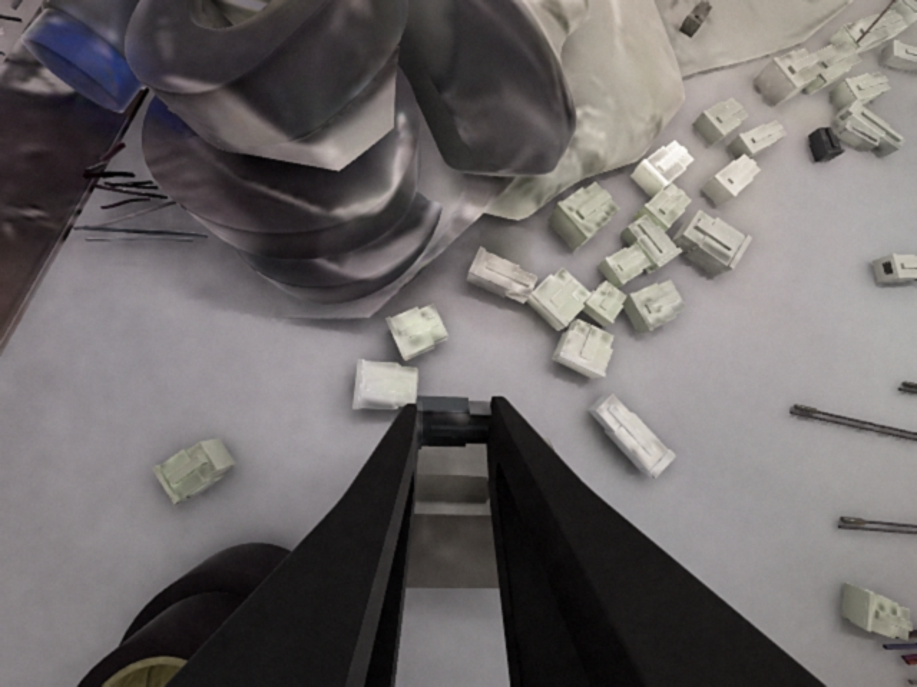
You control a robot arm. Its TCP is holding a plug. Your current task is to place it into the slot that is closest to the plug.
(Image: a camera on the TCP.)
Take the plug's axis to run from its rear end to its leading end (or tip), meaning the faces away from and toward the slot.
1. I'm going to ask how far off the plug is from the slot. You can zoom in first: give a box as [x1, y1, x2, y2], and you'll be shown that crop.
[380, 340, 560, 520]
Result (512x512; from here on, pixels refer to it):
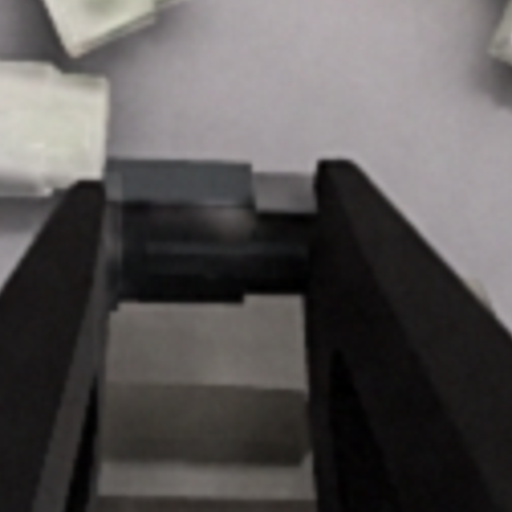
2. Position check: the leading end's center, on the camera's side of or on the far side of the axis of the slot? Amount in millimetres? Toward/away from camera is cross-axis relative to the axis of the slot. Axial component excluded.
0.4 mm to the far side
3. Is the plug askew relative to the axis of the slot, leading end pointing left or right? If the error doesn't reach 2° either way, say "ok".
ok
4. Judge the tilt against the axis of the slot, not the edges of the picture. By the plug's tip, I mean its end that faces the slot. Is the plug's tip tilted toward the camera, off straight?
No.
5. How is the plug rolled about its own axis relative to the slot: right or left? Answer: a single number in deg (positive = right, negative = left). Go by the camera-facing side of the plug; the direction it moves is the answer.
1
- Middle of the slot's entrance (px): (197, 422)
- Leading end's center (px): (205, 286)
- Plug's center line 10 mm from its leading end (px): (213, 201)
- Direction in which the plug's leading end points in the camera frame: [-0.08, 0.88, 0.47]
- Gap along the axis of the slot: 15.7 mm
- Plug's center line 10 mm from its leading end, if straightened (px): (212, 192)
